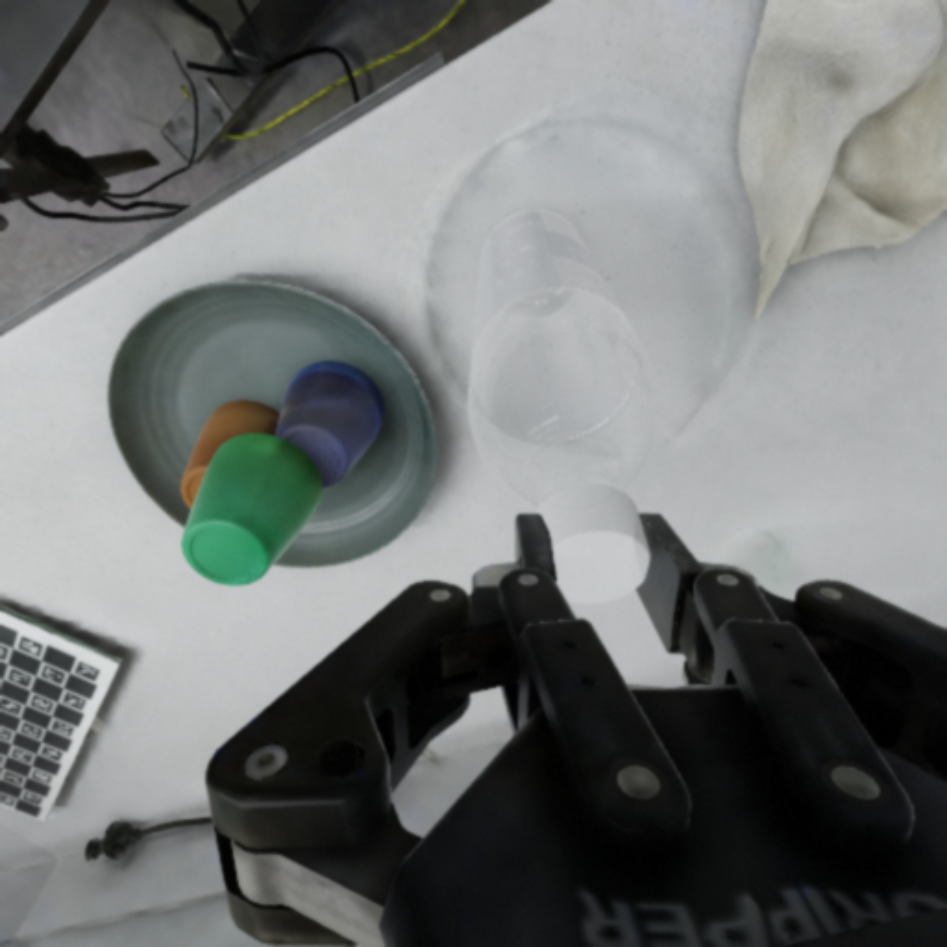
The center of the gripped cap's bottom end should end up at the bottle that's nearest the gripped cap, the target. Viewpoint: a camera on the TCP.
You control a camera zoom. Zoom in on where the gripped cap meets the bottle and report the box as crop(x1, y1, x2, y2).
crop(460, 400, 670, 610)
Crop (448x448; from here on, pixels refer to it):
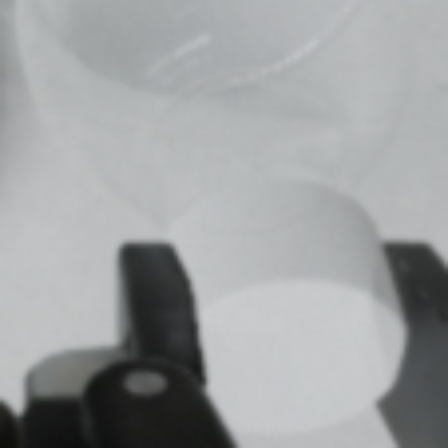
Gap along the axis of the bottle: 18.8 mm
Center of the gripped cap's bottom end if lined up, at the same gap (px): [267, 251]
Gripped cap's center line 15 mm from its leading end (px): [284, 347]
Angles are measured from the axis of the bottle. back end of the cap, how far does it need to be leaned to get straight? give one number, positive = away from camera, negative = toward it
-8°
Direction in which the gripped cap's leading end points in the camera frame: [0.00, -0.65, 0.76]
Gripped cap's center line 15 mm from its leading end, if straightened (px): [282, 335]
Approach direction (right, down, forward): [0.03, -0.54, 0.84]
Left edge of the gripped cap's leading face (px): [157, 281]
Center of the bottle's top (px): [251, 173]
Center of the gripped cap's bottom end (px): [267, 261]
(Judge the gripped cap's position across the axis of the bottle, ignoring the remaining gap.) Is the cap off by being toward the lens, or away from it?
Away from the lens, 1.7 mm.
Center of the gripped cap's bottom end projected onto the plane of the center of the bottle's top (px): [251, 183]
